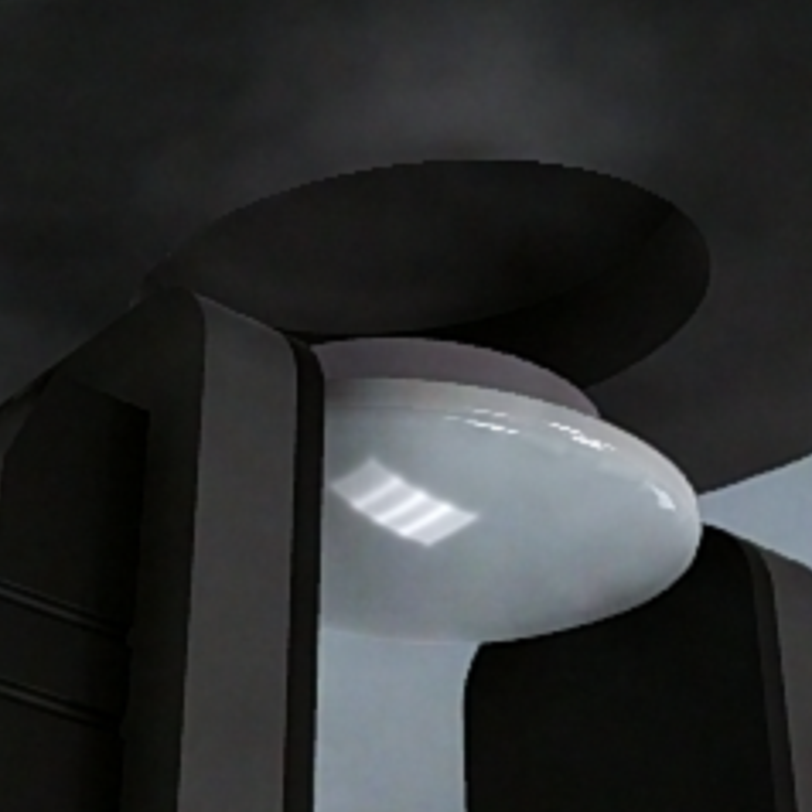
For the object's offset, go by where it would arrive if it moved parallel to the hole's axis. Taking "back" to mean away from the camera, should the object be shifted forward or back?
forward

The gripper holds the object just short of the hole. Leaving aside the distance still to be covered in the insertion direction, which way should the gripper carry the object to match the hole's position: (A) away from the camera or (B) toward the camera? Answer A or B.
B

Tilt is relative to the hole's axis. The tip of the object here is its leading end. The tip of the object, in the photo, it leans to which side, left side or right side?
right

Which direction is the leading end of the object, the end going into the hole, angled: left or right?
right

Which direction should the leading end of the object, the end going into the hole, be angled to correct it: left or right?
left

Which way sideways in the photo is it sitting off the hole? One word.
left

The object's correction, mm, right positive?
1 mm

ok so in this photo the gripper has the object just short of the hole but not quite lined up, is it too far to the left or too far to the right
too far to the left

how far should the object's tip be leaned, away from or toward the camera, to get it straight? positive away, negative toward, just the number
-2°

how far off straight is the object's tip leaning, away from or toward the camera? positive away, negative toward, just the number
+2°
